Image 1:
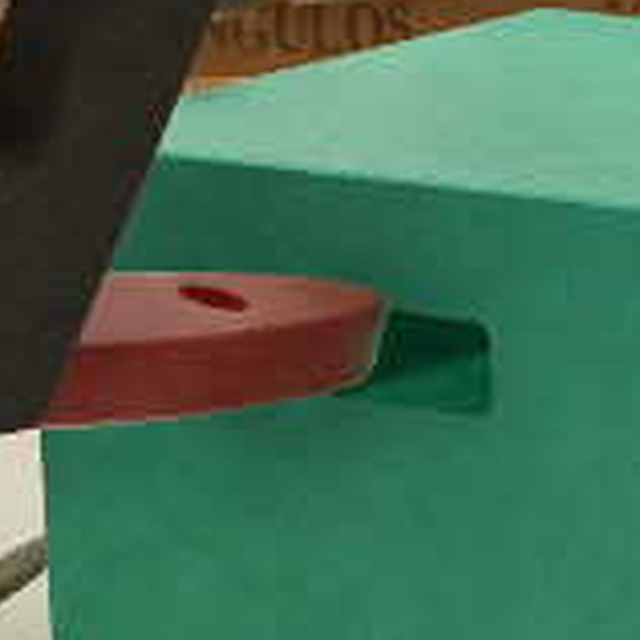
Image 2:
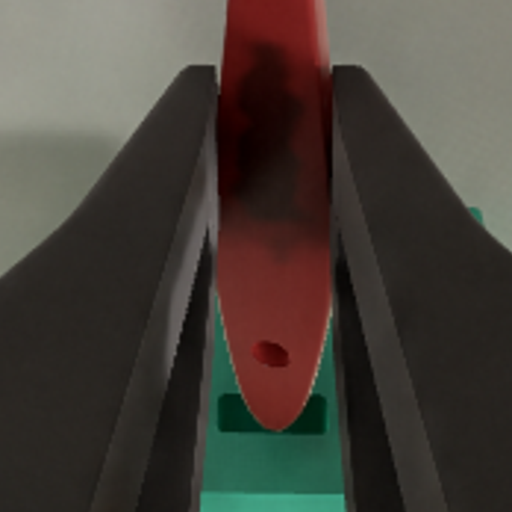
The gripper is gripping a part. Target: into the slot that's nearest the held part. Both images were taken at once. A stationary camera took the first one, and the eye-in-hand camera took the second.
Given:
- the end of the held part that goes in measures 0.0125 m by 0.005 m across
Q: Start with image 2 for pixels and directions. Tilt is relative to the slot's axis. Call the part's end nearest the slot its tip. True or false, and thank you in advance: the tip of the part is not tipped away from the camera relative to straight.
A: False
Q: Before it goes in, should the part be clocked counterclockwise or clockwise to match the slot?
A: counterclockwise
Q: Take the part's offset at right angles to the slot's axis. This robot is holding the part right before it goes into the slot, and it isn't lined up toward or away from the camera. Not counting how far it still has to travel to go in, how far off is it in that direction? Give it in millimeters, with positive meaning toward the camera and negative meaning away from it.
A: +2.2 mm
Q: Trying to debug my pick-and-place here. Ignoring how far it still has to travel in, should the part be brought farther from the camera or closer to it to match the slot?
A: Farther
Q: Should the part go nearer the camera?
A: No
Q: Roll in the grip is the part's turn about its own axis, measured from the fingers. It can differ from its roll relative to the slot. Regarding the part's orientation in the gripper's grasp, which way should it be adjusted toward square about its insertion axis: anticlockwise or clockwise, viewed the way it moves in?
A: Anticlockwise
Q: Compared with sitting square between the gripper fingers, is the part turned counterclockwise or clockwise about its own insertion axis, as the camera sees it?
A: Clockwise
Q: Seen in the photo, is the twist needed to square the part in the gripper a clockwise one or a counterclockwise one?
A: It's a counterclockwise twist.
